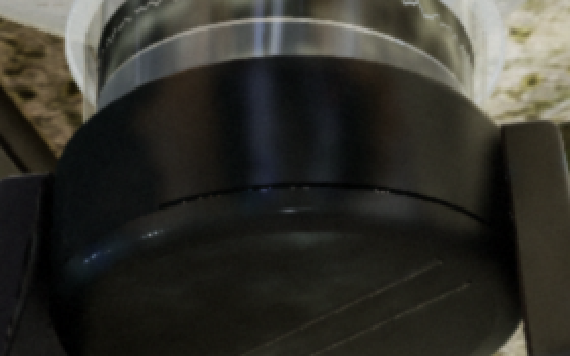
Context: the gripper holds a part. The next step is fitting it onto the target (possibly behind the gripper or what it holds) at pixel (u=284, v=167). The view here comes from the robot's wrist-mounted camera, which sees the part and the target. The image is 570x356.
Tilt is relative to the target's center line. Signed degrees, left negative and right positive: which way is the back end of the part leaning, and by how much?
+3°
